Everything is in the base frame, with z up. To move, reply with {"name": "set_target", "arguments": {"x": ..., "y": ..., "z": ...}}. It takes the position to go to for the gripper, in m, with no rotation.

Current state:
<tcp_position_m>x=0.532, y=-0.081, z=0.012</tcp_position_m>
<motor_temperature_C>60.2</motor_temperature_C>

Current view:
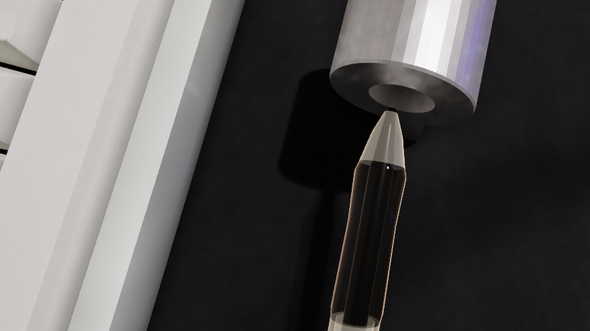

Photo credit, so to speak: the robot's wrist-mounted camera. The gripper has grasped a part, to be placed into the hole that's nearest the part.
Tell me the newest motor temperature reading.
60.2 C
